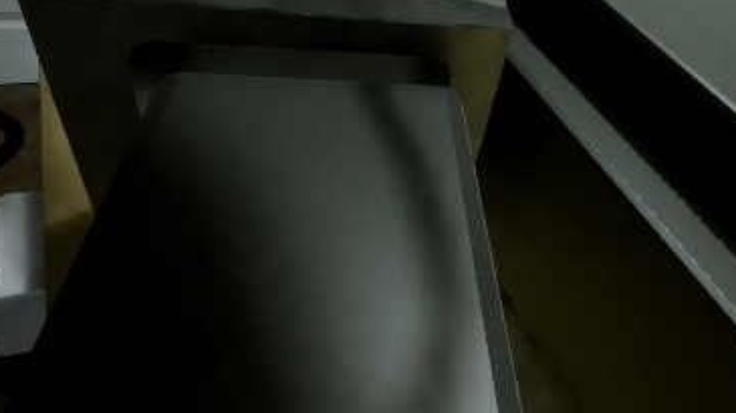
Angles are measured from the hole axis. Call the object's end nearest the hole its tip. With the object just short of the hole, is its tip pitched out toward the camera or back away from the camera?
Back away from the camera

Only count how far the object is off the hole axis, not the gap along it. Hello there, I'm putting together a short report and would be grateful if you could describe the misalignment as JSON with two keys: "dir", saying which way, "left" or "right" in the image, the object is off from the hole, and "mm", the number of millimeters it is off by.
{"dir": "right", "mm": 5}

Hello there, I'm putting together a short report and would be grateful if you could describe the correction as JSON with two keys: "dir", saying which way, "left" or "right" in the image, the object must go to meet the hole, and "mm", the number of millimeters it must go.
{"dir": "left", "mm": 5}
